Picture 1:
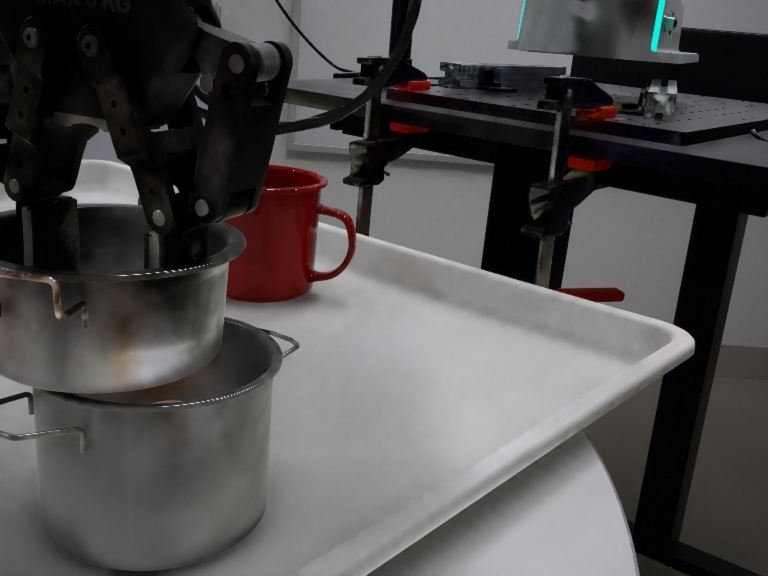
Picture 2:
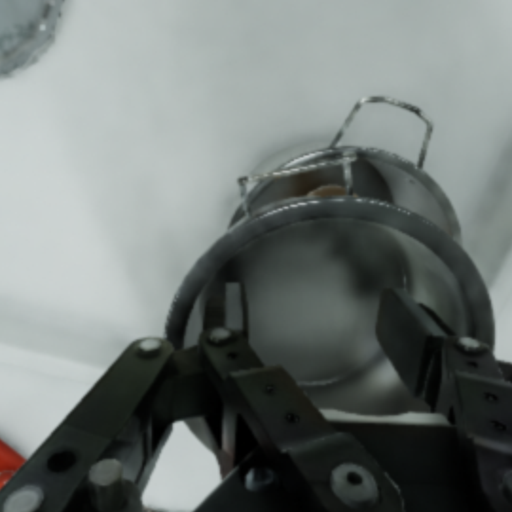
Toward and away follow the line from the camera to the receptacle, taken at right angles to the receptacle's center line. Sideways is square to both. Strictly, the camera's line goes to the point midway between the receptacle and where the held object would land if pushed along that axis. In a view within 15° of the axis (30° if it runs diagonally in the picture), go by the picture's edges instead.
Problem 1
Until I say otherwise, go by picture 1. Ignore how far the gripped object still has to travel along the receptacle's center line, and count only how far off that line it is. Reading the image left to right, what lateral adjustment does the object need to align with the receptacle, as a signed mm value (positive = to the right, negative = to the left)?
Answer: +19 mm
